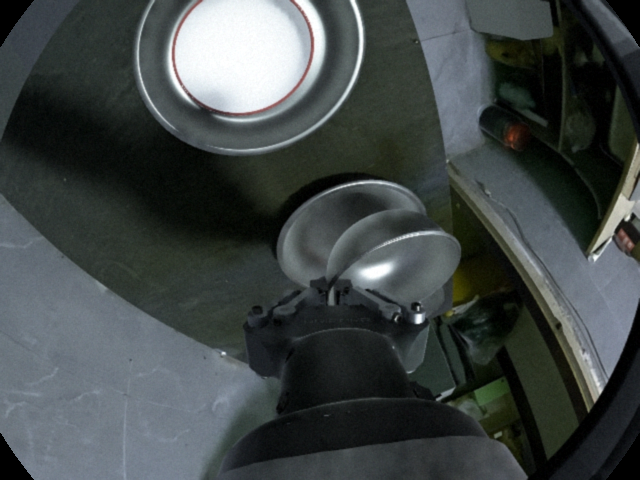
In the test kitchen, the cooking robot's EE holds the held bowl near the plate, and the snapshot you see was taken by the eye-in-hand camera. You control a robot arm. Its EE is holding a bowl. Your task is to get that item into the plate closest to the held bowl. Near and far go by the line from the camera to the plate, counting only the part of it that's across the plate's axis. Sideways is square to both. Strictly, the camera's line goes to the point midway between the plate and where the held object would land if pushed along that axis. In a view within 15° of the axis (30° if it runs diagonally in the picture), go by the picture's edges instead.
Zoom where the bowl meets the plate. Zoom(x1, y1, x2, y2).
zoom(160, 0, 520, 360)
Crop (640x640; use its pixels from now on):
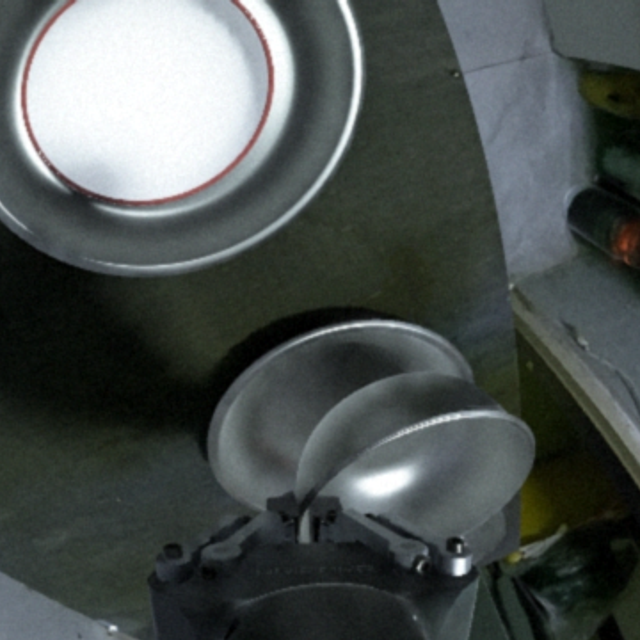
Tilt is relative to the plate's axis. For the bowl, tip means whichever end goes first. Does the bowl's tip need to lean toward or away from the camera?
It needs to lean away from the camera.
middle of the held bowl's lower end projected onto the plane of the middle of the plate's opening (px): (379, 409)
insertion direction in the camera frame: [-0.16, -0.69, 0.70]
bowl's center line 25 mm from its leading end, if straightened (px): (402, 462)
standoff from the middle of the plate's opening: 14.8 mm
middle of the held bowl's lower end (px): (387, 428)
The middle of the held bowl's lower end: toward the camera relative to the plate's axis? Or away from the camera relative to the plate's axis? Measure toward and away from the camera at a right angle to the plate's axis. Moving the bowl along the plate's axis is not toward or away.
toward
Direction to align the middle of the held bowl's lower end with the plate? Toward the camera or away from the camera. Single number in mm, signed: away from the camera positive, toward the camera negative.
17.3
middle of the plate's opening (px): (349, 442)
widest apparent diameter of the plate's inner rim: 259 px
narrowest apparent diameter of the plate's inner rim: 175 px
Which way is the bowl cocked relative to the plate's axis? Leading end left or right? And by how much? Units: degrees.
1° left
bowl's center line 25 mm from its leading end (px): (403, 463)
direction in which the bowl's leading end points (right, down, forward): [-0.19, -0.72, 0.66]
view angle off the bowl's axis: 53°
